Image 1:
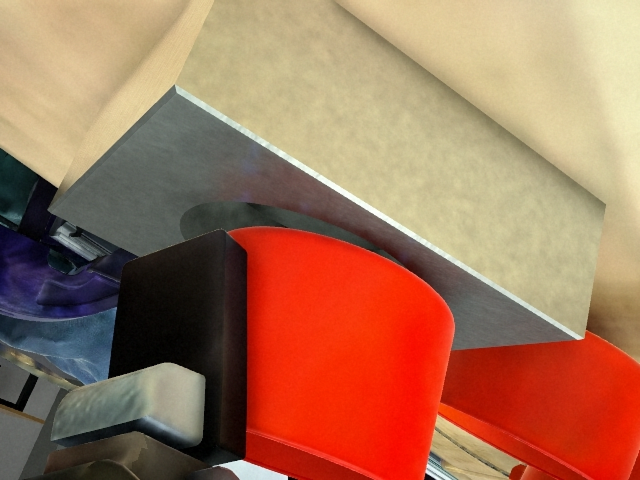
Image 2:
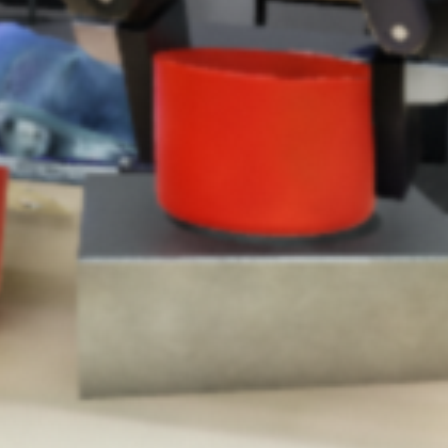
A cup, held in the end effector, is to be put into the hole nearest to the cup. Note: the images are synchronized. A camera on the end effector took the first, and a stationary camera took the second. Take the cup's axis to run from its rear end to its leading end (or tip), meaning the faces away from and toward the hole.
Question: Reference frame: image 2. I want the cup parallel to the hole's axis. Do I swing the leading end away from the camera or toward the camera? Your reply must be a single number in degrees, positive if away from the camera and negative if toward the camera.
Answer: 0

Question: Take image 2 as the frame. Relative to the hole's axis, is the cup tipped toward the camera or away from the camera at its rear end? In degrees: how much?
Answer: 0°

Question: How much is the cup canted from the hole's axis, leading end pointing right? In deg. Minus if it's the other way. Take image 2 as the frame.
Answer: 0

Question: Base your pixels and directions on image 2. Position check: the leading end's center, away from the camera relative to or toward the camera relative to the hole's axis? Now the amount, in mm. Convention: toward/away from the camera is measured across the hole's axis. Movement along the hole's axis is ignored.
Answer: Toward, 9.6 mm

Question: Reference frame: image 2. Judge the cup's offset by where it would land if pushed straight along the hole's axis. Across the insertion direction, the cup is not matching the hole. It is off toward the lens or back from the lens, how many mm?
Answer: Toward the lens, 9.6 mm.
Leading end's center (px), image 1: x=331, y=284
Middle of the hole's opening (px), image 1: x=299, y=268
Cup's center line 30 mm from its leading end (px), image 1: x=283, y=431
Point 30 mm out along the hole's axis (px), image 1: x=252, y=405
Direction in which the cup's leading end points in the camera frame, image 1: [0.30, -0.87, 0.39]
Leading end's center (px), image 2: x=267, y=210
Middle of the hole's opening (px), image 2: x=275, y=214
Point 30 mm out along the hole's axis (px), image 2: x=280, y=94
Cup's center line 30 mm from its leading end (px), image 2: x=273, y=84
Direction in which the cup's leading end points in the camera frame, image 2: [-0.10, 0.96, 0.27]
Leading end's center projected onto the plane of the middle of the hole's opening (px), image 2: x=266, y=224
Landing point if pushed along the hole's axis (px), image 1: x=336, y=268
